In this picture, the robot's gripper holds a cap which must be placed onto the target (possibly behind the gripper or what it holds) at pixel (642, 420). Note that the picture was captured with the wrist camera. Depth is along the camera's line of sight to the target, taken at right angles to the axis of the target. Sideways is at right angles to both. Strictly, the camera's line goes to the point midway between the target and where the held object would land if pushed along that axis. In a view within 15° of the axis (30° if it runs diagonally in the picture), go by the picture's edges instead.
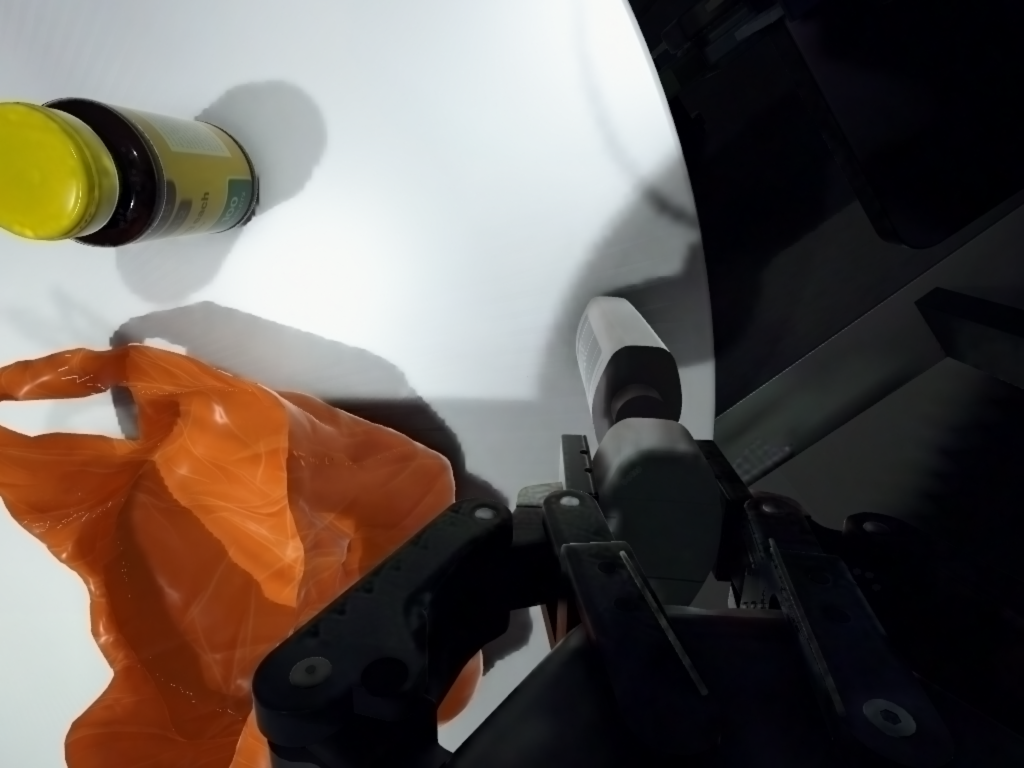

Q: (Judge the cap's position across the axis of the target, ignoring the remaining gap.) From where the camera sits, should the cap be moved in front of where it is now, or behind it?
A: in front
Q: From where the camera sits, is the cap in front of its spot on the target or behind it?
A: behind
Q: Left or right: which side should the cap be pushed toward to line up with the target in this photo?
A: right
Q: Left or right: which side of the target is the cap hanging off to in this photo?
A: left
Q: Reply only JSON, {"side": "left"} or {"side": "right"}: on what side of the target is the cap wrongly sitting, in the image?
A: {"side": "left"}
